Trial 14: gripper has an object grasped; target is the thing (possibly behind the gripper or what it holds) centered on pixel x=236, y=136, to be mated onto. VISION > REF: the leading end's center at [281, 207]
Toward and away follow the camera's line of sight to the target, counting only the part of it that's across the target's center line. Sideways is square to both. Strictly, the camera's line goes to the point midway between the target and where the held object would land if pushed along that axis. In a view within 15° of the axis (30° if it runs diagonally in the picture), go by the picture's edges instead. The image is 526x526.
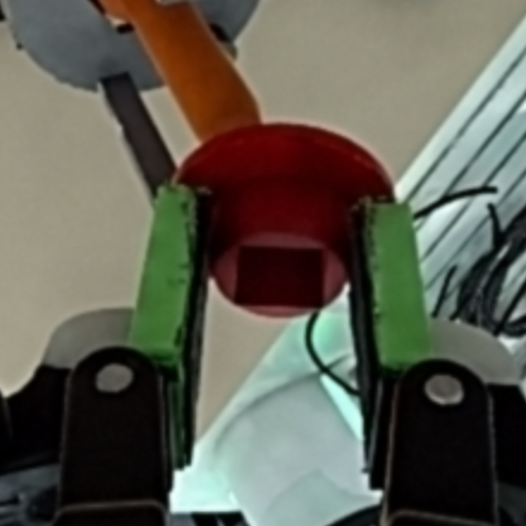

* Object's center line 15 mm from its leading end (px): [279, 273]
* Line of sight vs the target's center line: 46°
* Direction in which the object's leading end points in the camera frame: [0.06, -0.65, 0.76]
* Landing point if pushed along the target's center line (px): [237, 135]
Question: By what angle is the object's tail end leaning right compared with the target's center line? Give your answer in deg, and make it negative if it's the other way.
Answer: -23
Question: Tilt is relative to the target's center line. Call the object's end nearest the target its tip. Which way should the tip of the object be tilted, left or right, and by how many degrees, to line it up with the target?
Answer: Left, 23 degrees
